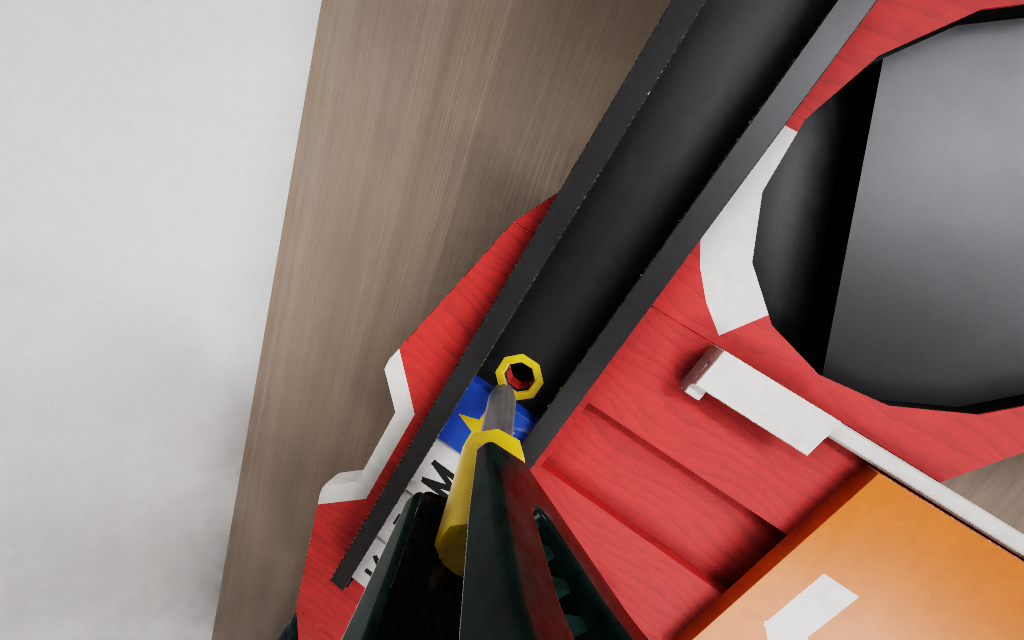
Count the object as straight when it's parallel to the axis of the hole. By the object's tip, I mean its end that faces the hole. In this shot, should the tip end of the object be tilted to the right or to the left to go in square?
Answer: It should be tilted to the right.
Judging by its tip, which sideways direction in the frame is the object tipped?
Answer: Left
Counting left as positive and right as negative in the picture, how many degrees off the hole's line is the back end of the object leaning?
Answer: -9.0°
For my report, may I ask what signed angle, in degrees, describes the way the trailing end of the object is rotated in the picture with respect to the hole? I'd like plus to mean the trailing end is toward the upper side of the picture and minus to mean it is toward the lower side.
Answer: -10.6°
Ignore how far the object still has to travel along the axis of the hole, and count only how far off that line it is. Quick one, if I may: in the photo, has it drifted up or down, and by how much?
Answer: Down, 2.6 mm
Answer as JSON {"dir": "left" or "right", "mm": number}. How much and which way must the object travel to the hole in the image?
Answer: {"dir": "right", "mm": 3.8}
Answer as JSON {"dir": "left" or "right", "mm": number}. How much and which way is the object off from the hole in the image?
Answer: {"dir": "left", "mm": 3.8}
